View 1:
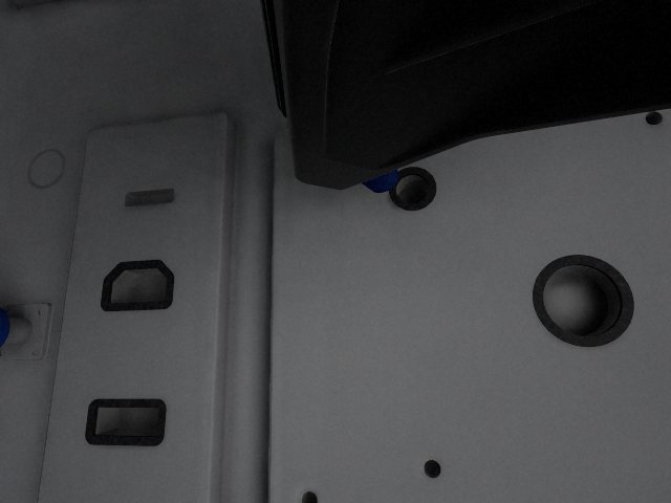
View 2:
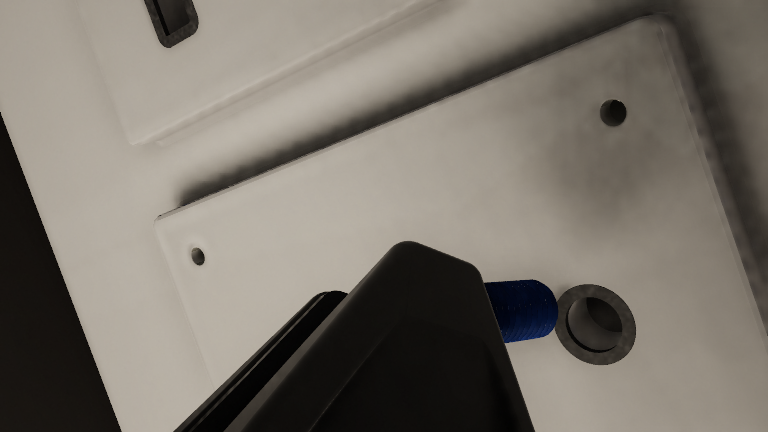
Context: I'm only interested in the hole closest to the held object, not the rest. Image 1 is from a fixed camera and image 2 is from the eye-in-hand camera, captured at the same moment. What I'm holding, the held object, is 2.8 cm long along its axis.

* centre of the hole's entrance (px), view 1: (412, 188)
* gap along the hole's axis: 13 mm
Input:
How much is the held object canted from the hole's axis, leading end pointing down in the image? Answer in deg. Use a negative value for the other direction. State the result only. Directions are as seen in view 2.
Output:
13
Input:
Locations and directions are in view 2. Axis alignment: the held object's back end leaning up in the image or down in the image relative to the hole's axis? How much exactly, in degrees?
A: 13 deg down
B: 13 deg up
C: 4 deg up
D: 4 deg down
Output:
B
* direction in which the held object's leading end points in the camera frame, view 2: [0.68, 0.02, 0.74]
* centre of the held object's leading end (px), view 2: (533, 308)
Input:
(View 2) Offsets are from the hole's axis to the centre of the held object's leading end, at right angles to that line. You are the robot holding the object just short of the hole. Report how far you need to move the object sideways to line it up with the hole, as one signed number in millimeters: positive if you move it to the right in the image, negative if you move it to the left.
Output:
+4 mm
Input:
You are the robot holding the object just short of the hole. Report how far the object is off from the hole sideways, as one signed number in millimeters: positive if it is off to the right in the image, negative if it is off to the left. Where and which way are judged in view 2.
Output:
-4 mm
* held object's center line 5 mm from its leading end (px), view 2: (512, 311)
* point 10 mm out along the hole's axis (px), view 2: (568, 349)
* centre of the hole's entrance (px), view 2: (593, 325)
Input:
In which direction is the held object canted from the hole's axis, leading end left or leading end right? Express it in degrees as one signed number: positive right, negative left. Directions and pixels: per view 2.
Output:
11
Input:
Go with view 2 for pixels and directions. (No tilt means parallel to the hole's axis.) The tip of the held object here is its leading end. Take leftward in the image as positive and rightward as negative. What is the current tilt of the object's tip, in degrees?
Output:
-11°
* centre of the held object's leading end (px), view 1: (382, 177)
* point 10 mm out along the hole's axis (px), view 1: (412, 173)
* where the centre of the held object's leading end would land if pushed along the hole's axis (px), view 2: (567, 281)
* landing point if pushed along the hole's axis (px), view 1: (385, 196)
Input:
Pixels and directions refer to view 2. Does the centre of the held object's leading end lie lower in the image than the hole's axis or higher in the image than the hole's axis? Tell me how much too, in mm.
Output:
higher, 6 mm
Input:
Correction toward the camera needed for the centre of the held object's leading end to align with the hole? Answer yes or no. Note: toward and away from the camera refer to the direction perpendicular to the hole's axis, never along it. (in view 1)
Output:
no
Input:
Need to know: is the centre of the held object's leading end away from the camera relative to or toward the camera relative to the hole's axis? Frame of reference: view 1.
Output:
toward
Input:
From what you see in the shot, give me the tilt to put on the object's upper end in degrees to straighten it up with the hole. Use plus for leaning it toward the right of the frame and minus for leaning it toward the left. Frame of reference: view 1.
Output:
16°
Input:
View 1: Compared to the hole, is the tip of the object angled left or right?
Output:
Right.
